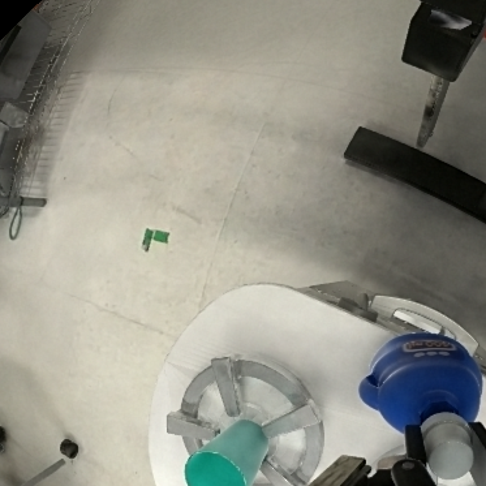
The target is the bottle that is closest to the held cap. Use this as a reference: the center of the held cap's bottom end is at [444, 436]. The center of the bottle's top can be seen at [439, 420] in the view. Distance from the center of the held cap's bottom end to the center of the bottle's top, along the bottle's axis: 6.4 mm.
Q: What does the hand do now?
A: Shift the held cap 6 mm to the near side. Then slide it straight on.
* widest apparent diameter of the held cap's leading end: 53 px
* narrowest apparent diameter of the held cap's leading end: 47 px
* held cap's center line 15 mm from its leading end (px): [448, 451]
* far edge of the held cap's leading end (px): [450, 458]
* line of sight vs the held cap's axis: 26°
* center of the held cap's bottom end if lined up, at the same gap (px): [441, 425]
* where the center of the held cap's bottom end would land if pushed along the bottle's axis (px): [442, 431]
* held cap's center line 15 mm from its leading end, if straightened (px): [448, 451]
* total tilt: 0°
